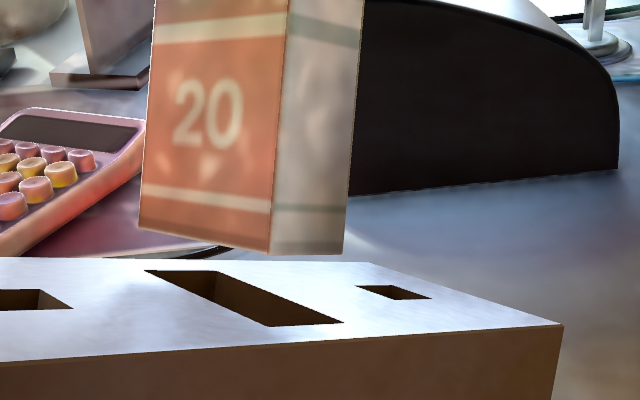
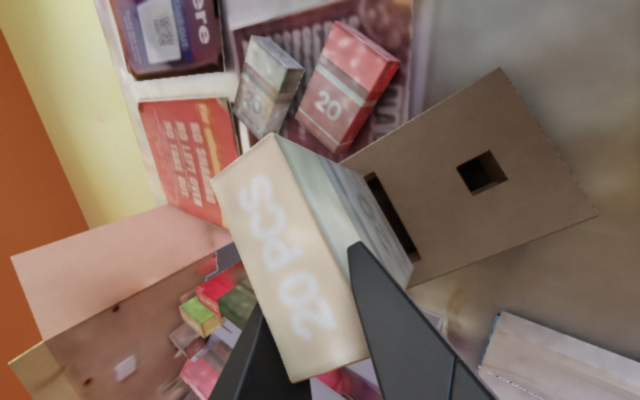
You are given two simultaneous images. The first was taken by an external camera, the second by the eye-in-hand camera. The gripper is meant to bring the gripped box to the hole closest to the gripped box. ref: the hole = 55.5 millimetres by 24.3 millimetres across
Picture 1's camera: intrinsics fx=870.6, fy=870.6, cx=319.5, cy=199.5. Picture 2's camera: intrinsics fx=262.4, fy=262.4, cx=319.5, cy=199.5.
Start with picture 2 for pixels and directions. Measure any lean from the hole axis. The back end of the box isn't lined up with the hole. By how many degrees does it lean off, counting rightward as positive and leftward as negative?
-3°

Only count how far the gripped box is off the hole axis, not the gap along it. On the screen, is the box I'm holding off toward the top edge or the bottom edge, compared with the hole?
bottom

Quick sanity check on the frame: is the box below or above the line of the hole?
Below

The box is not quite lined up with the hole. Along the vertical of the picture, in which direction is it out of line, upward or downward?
Downward

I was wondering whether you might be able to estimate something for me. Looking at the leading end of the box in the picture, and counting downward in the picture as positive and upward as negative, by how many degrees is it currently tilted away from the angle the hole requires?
+4°

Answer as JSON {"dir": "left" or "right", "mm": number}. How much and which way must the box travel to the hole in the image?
{"dir": "right", "mm": 3.4}

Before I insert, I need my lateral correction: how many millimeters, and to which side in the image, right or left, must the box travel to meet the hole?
3.4 mm, right

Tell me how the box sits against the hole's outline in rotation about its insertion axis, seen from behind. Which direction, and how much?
Counterclockwise, 2 degrees

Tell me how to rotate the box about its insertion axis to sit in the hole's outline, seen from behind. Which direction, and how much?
Clockwise, 2 degrees

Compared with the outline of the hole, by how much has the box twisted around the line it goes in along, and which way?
Anticlockwise, 2°.
